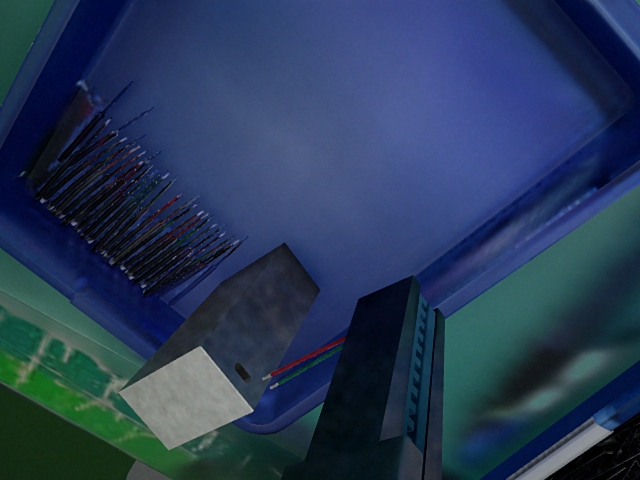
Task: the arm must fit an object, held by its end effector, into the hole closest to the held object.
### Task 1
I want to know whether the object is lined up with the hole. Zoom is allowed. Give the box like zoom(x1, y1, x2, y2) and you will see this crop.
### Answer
zoom(210, 330, 360, 480)
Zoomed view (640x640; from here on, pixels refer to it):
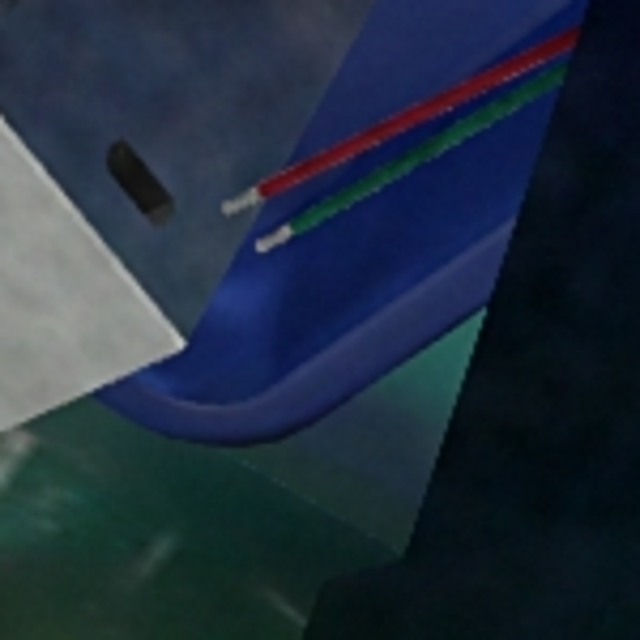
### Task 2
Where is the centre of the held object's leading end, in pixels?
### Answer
(241, 228)
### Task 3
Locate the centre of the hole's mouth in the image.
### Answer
(140, 183)
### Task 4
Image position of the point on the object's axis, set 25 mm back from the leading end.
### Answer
(533, 71)
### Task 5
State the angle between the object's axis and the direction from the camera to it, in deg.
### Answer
55°
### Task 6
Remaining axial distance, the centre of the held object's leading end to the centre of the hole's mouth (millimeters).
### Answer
8.0 mm
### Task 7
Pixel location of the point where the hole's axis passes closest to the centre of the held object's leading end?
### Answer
(221, 142)
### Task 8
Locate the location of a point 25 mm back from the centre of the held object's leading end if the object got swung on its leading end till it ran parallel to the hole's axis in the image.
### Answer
(530, 89)
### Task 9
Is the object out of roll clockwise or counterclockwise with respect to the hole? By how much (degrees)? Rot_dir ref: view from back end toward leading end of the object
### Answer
counterclockwise, 4°
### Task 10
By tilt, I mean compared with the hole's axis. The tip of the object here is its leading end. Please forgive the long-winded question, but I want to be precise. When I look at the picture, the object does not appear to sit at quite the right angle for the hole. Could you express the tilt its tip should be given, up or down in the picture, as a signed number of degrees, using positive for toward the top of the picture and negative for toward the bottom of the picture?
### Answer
+2°
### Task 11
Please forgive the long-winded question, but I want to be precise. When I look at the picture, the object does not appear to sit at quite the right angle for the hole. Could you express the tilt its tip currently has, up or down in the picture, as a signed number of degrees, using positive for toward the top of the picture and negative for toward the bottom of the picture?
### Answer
-2°
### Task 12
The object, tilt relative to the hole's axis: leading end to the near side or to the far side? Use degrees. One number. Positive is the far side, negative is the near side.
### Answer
-3
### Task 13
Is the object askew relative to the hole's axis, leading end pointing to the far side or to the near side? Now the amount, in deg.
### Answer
near side, 3°
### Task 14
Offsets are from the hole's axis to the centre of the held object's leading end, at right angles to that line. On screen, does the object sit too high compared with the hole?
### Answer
No
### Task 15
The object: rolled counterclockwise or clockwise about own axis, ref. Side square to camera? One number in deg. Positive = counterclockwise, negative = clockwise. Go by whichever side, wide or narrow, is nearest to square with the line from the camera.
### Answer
26
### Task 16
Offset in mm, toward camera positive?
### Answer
1.9 mm
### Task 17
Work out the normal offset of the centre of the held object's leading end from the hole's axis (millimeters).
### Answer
6.1 mm
